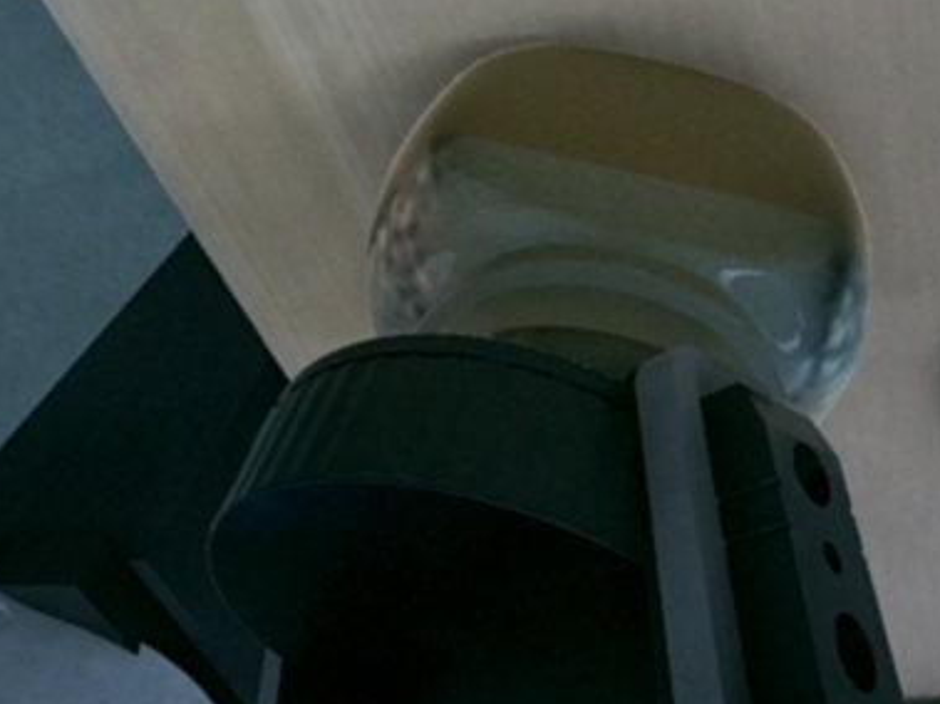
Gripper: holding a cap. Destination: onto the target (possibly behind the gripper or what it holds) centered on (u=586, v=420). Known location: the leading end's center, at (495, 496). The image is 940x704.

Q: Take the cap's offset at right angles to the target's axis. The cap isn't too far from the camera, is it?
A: No, it isn't.
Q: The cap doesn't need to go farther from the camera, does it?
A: Yes, it does.
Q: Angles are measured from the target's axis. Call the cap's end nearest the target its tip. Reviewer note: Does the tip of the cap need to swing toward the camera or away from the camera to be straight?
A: The tip needs to swing 5° away from the camera.
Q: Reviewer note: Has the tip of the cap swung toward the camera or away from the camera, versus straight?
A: The tip has swung 5° toward the camera.
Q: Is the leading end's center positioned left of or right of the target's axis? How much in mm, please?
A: 11 mm left
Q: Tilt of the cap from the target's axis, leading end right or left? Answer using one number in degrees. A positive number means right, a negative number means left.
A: +1
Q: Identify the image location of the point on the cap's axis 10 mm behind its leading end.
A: (477, 565)
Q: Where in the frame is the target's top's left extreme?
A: (398, 378)
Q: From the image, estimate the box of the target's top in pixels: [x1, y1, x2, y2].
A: [399, 264, 790, 541]
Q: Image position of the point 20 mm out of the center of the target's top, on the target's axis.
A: (569, 526)
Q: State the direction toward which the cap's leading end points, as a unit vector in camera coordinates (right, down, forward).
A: [0.21, -0.62, 0.76]
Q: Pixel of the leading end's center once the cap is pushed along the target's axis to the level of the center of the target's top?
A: (524, 379)
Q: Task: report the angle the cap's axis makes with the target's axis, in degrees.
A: 5
